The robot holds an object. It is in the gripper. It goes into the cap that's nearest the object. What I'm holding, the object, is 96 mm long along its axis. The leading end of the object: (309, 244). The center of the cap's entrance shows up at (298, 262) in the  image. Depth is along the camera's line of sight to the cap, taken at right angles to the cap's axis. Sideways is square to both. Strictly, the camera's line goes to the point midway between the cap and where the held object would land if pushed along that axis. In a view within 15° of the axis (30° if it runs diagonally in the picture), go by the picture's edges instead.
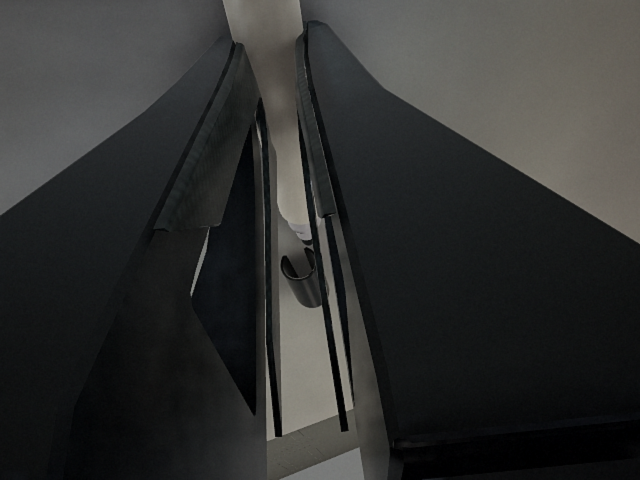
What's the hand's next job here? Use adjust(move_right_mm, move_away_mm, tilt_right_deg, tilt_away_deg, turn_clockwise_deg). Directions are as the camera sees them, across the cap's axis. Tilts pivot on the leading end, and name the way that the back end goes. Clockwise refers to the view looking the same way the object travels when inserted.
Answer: adjust(-4.6, -2.3, -5, 2, 0)
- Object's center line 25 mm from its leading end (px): (299, 194)
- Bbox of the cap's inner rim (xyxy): [282, 247, 314, 277]
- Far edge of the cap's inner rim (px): (292, 249)
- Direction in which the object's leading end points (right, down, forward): [0.07, 0.46, 0.88]
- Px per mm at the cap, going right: 3.7
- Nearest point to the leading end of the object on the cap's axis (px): (296, 258)
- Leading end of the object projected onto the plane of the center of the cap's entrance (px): (311, 248)
